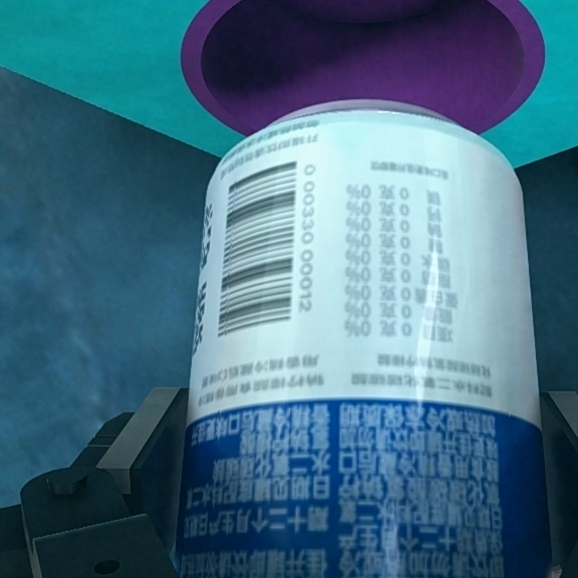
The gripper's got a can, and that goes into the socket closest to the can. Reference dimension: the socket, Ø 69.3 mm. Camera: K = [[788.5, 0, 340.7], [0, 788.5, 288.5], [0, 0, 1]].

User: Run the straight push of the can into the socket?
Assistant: Not yet. Swing the can's back end 4.3° farther from the camera, pivoting on its leading end. Then push it straight in.
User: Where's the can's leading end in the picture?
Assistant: (363, 166)
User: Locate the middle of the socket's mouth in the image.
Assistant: (361, 77)
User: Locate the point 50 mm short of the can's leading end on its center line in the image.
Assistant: (362, 399)
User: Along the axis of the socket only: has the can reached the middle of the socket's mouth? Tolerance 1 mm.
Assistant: No
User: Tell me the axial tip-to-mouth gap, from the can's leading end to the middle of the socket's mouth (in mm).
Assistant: 21.2 mm
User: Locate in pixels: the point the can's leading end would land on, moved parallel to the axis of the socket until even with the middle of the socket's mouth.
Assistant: (363, 78)
